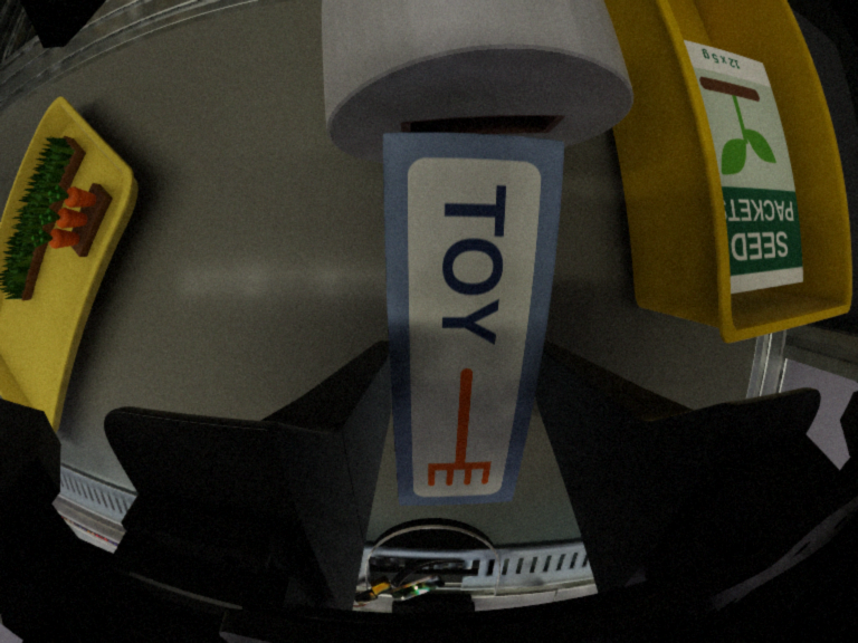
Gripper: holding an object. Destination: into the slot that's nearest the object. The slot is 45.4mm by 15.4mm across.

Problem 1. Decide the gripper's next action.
Tilt the object's rear end 9° right and 15° towards the camera, pivoting on its leading end. Shift the object 2.7 mm right and 29.0 mm away from the camera. Then push it straight in.
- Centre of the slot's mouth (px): (482, 125)
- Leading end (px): (473, 134)
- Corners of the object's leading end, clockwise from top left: (382, 132), (565, 140), (549, 142), (386, 135)
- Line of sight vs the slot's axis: 70°
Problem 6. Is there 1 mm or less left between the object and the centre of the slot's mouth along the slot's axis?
No
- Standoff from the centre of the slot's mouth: 12.8 mm
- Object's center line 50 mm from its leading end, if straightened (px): (497, 341)
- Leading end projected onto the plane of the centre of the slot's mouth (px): (466, 88)
